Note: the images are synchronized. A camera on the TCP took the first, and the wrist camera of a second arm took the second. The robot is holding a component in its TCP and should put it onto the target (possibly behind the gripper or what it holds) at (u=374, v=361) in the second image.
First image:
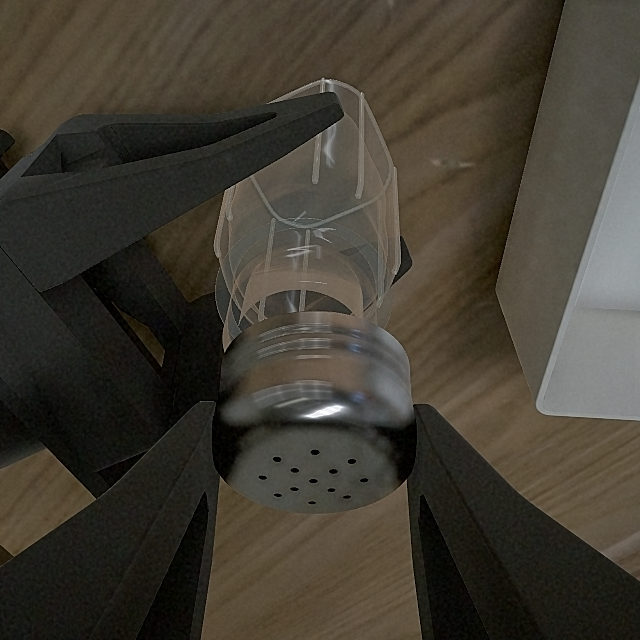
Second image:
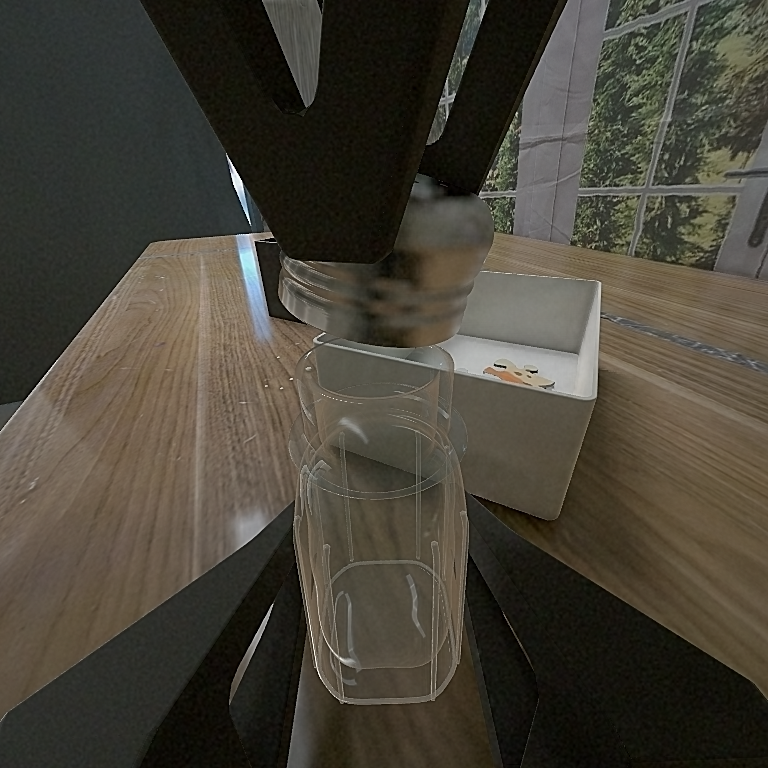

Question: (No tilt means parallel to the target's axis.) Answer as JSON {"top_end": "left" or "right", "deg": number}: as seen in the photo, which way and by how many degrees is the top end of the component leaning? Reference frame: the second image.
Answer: {"top_end": "right", "deg": 12}

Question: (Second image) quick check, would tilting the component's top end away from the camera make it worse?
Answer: no

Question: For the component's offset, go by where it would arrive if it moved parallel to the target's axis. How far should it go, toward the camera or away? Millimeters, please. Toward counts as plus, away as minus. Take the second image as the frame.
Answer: +3.6 mm
